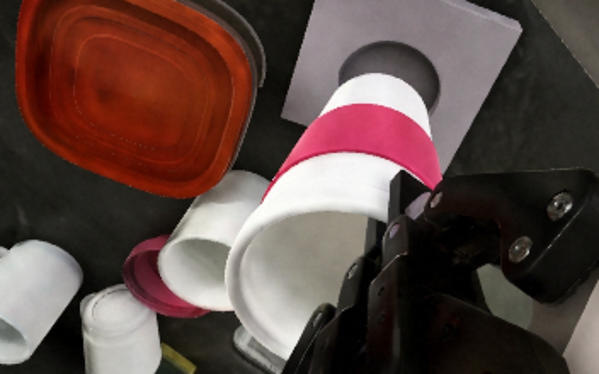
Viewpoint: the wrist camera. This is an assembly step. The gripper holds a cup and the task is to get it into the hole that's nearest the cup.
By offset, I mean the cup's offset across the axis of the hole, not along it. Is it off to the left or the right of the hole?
left
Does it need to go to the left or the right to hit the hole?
right
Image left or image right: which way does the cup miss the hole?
Image left
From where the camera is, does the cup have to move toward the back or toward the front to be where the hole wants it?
front
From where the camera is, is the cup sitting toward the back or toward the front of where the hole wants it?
back
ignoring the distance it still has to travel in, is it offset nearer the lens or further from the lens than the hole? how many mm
further from the lens, 7.7 mm
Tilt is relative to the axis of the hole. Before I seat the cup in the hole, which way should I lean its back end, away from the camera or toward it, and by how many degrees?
Away from the camera, by 4 degrees.
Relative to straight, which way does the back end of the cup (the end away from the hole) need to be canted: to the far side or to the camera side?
Far side
